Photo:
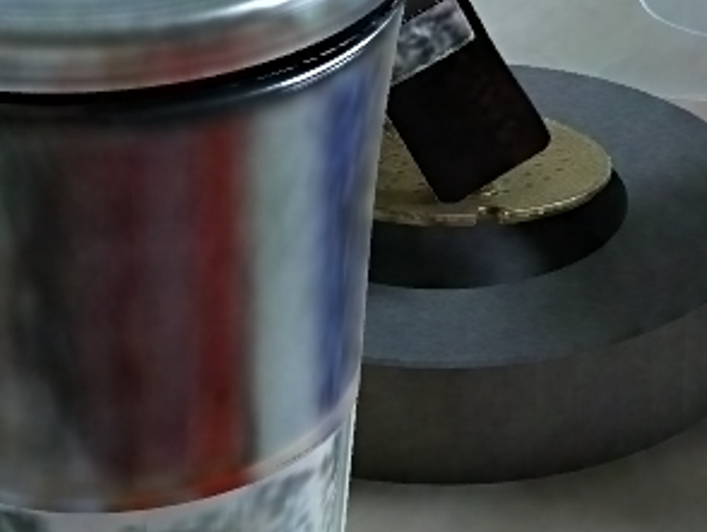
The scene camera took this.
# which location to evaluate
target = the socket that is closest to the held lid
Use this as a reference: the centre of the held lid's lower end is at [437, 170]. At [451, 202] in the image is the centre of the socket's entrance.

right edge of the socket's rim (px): [628, 198]
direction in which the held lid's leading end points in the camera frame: [-0.04, 0.94, 0.33]
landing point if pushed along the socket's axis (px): [438, 198]

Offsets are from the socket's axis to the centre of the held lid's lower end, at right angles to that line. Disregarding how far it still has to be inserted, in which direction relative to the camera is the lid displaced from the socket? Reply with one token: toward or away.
away

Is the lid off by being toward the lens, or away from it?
Away from the lens, 1.4 mm.

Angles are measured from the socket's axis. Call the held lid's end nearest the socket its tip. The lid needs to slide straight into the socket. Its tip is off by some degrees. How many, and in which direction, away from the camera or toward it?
9 degrees, toward the camera.

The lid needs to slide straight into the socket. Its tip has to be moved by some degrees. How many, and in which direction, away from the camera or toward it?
9 degrees, away from the camera.

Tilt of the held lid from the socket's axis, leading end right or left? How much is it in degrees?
left, 4°

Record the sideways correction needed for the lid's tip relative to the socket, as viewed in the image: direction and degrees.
Right, 4°
